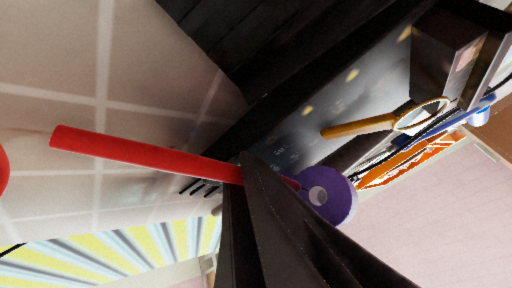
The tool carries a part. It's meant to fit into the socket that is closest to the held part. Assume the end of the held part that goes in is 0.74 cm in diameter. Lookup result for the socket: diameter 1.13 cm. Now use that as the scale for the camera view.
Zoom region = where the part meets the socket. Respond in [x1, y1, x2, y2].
[260, 130, 360, 230]
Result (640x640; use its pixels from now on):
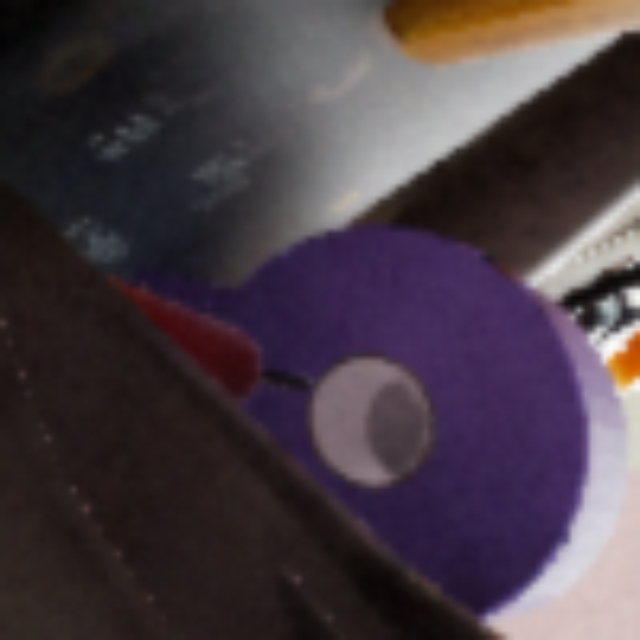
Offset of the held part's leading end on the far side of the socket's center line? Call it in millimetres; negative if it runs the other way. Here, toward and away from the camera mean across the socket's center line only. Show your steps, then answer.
Leading end at [310, 385], socket at [369, 420]
Gap along the axis ≈ 1.9 mm
Pushed straight in, it lands at [318, 387]
Its miss has a component of 55.7 px away from the camera
Scale that way ≈ 10.38 px/mm
Offset = 55.7 / 10.38 = 5.4 mm
=> +5.4
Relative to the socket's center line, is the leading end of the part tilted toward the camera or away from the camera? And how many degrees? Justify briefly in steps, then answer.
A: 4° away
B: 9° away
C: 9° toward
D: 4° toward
If it were straight, the part would be seen about 22° from end-on
It's seen about 31° from end-on
Its tail end leans 31 - 22 = 9° away from the camera, so its leading end points toward the camera
=> C
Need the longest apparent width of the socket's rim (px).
127 px
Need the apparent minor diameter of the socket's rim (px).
117 px
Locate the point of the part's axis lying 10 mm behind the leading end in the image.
[252, 372]
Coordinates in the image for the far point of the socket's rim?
[312, 407]
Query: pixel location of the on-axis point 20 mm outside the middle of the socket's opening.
[284, 403]
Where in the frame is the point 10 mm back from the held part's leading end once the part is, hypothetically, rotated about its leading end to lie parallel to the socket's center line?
[267, 375]
